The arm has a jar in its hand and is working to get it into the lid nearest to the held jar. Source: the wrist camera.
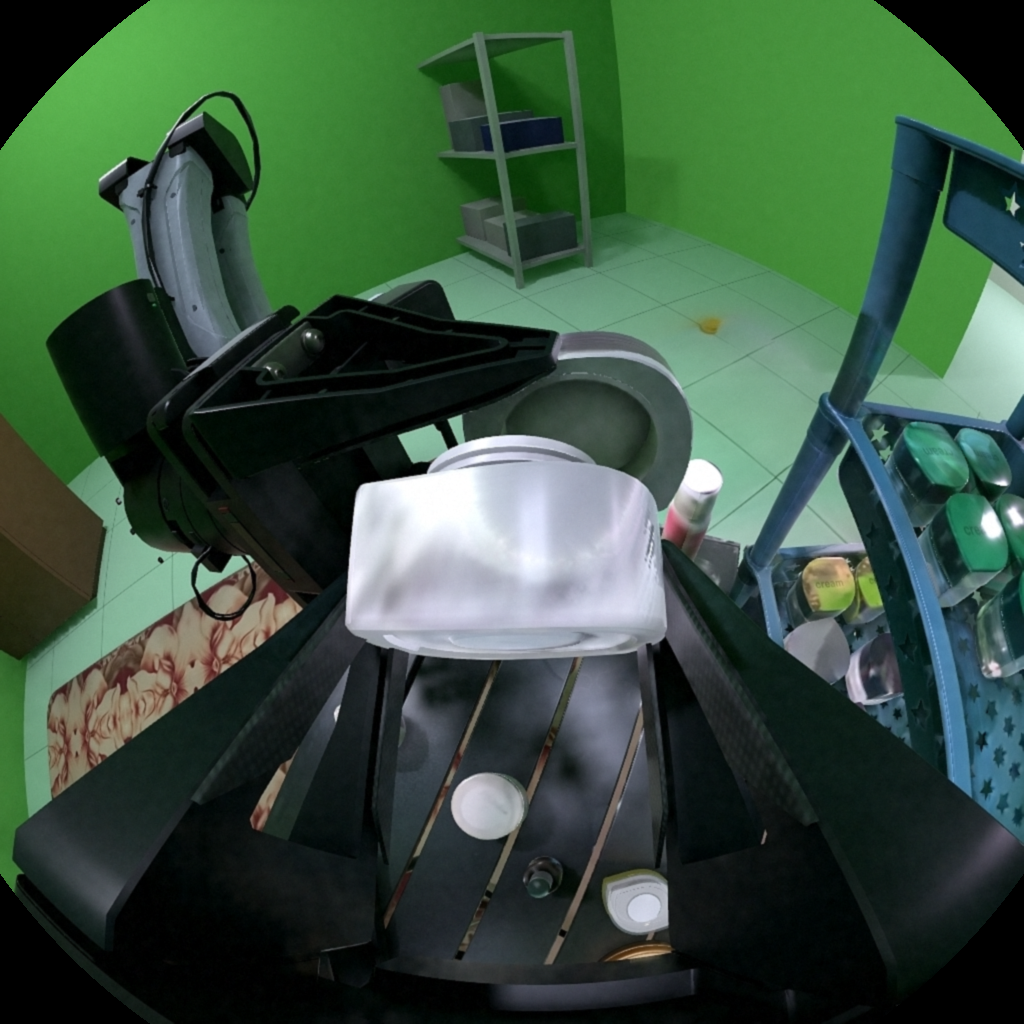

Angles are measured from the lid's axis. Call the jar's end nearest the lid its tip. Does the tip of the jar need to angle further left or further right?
Further right
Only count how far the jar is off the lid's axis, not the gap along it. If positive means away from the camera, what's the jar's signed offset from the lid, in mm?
-3 mm
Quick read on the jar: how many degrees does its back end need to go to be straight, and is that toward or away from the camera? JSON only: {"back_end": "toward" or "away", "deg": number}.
{"back_end": "toward", "deg": 19.5}
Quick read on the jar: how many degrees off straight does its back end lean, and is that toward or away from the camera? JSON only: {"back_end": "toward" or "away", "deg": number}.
{"back_end": "away", "deg": 19.5}
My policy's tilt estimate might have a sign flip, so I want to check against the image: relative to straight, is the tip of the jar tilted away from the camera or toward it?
The tip is tilted toward the camera.
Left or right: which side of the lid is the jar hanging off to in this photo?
left
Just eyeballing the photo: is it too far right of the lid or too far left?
It's too far left.
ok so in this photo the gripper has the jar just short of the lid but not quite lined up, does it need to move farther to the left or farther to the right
farther to the right
